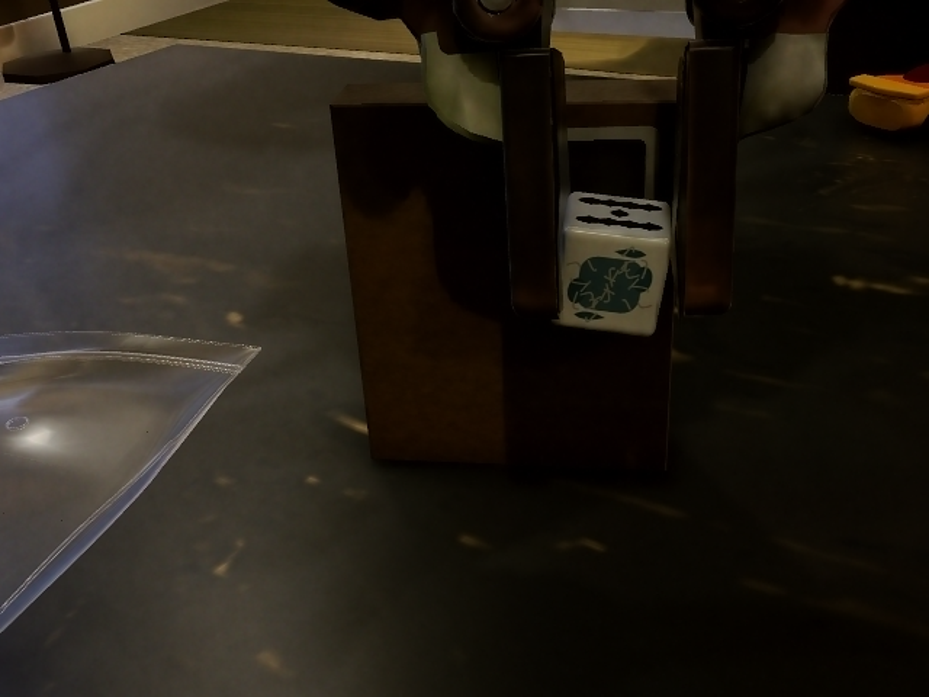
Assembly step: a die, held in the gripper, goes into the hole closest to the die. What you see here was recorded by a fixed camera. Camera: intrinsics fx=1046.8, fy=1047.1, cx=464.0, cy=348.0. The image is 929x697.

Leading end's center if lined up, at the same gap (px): [587, 216]
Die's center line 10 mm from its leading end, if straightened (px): [610, 269]
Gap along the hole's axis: 1.0 cm
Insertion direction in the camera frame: [0.14, -0.49, 0.86]
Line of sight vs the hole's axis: 21.0°
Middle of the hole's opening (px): [589, 193]

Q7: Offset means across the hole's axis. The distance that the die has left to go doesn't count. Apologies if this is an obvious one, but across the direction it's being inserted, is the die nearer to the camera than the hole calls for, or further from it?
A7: further

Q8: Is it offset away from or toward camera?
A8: Away
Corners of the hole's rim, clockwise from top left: [534, 139], [646, 139], [643, 246], [536, 245]
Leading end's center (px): [612, 242]

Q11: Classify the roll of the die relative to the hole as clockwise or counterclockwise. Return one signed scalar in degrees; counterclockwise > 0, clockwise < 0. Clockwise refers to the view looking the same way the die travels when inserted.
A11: -8.3
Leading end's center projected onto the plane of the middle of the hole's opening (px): [613, 218]

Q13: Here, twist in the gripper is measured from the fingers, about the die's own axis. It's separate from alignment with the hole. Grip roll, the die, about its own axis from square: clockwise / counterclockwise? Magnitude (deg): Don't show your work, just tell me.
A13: 9.7° clockwise
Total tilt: 0.5°
